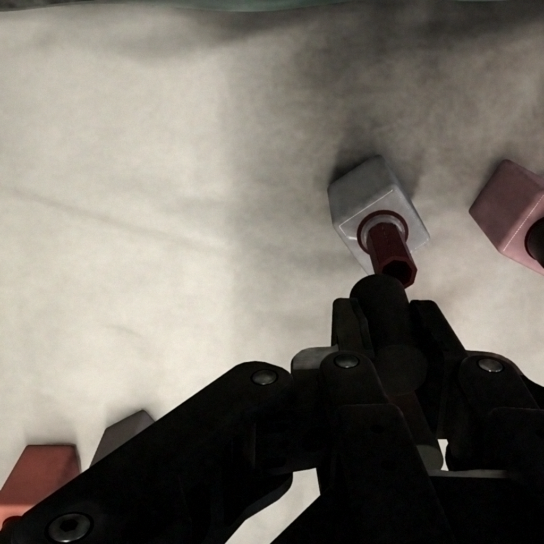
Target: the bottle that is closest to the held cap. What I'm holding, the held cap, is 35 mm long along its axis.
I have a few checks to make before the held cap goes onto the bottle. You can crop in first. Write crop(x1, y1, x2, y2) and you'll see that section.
crop(300, 220, 470, 390)
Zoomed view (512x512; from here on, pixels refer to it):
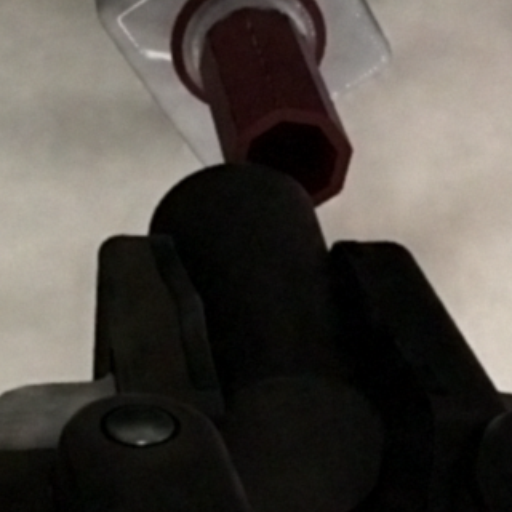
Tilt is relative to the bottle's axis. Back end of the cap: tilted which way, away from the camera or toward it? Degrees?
Away from the camera, 4°
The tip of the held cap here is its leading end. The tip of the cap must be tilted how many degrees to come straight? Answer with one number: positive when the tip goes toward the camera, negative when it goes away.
-4°
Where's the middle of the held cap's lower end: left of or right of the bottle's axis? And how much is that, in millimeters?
Left, 8 mm
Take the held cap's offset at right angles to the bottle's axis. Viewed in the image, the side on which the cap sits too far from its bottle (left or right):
Left
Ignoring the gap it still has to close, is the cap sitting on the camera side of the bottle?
No
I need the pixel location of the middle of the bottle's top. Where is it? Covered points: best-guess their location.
(290, 162)
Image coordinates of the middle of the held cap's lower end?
(232, 233)
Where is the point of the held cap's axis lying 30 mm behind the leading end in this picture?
(279, 421)
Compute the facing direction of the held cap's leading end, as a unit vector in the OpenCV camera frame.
[0.02, -0.50, 0.87]
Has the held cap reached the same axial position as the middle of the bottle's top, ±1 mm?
No
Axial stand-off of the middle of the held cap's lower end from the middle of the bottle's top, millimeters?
7 mm
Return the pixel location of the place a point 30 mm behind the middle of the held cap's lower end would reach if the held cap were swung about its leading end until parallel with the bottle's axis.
(276, 401)
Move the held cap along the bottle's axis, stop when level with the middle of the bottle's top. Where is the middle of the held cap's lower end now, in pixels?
(223, 200)
